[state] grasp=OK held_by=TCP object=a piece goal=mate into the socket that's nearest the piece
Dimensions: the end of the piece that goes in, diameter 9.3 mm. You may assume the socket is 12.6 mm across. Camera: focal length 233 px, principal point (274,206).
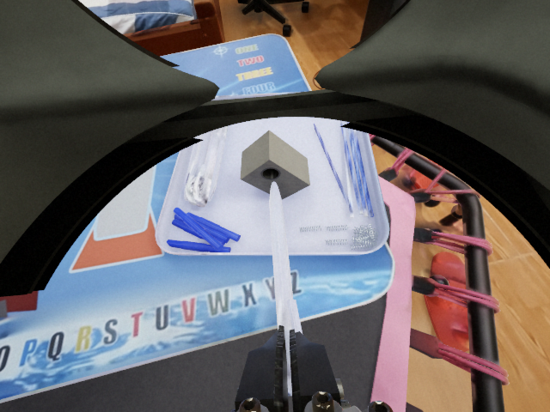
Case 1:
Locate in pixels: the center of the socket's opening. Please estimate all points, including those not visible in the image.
(270,173)
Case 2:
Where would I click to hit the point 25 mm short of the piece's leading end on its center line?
(276,209)
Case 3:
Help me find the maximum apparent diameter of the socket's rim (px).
16
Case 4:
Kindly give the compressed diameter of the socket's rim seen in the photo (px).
10
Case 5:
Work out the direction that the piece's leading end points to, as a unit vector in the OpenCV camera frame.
[-0.07, -0.82, 0.57]
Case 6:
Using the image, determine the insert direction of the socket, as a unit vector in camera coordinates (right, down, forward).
[-0.02, -0.87, 0.49]
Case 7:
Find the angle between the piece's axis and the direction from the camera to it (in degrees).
49
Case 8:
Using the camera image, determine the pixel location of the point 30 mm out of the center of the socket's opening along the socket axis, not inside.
(271,208)
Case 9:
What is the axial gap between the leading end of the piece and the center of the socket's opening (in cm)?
0.57
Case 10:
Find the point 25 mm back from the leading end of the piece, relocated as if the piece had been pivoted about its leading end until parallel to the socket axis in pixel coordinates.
(274,211)
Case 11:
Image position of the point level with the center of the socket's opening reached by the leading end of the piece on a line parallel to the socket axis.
(273,177)
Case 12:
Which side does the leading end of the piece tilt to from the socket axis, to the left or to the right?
Left
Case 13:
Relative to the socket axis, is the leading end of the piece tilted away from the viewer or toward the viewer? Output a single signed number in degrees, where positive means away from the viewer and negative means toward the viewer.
6
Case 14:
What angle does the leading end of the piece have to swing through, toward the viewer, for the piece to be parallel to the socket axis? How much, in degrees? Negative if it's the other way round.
6
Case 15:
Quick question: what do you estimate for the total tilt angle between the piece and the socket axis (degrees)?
6
